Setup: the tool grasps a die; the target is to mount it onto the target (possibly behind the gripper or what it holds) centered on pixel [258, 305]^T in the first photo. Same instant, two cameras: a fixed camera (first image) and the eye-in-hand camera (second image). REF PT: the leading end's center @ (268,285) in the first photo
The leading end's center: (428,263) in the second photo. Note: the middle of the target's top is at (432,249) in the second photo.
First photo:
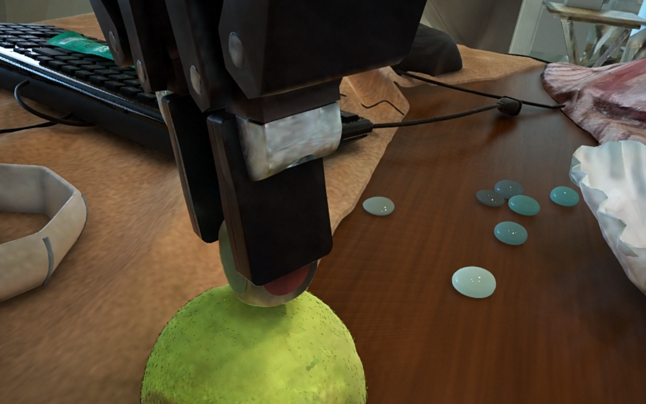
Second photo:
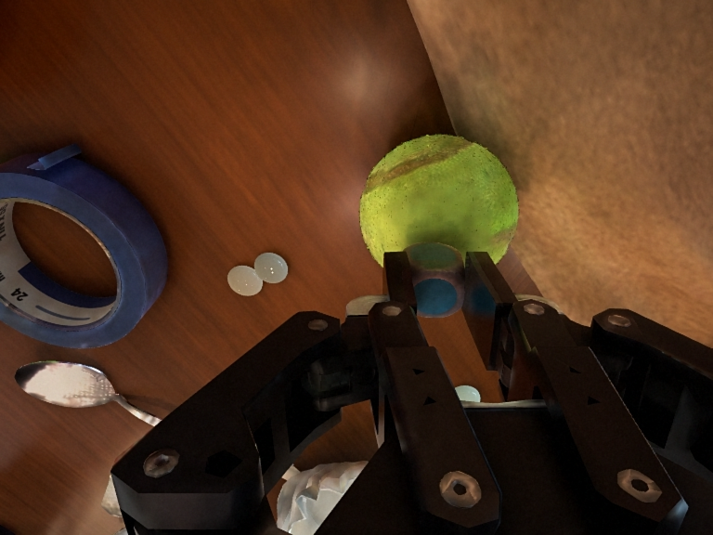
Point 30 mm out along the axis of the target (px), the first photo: (262,206)
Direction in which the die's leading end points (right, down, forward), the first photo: [0.04, 0.93, 0.37]
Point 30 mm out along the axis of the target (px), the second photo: (427,297)
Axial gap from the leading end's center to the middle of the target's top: 6.5 mm
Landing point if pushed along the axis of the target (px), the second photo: (429,254)
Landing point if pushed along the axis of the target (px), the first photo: (267,305)

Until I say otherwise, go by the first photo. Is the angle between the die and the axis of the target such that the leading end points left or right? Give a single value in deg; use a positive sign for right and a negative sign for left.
7.5

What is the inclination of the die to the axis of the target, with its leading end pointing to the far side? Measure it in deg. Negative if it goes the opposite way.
-8.2

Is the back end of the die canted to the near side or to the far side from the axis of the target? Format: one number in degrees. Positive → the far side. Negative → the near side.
8.2

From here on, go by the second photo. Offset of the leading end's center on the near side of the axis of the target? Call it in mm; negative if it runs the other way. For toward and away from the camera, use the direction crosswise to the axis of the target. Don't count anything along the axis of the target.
-2.1
